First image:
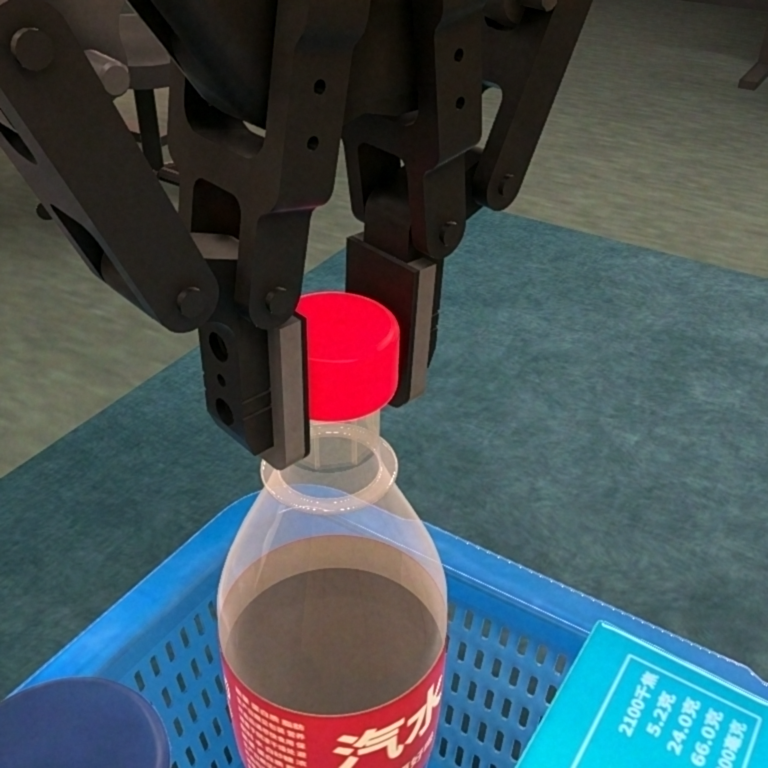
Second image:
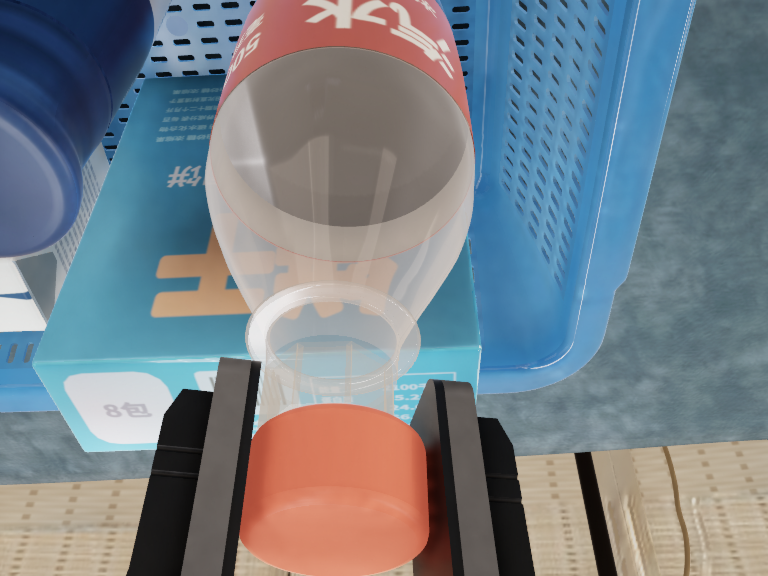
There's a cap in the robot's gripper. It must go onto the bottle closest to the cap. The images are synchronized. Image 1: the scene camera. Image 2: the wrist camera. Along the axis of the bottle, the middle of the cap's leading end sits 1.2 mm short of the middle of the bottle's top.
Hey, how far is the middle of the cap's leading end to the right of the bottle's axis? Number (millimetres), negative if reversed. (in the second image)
1.9
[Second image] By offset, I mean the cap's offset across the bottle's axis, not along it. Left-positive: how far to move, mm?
1.9 mm
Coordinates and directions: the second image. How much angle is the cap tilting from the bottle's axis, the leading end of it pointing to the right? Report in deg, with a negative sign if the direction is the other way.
0
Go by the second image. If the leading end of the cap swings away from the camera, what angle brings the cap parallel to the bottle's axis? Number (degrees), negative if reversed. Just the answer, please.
1
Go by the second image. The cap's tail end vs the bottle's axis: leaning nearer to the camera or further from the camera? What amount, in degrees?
1° further
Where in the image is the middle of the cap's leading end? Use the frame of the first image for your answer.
(332, 385)
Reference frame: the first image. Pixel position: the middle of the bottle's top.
(327, 393)
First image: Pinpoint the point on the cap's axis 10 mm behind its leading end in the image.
(332, 348)
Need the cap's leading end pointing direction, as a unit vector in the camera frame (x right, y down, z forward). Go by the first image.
[-0.02, 0.81, 0.59]
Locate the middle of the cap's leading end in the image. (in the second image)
(338, 448)
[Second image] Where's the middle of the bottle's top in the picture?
(327, 442)
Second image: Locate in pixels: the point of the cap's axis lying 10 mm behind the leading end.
(335, 503)
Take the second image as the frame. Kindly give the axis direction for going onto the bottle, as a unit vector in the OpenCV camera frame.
[0.00, -0.72, 0.69]
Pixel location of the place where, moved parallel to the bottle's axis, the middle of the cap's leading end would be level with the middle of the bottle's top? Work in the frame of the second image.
(338, 442)
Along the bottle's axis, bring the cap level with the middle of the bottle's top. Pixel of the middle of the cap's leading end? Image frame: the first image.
(332, 389)
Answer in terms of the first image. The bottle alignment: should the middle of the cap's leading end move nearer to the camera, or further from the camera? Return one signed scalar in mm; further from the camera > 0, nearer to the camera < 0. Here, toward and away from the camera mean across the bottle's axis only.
-1.4
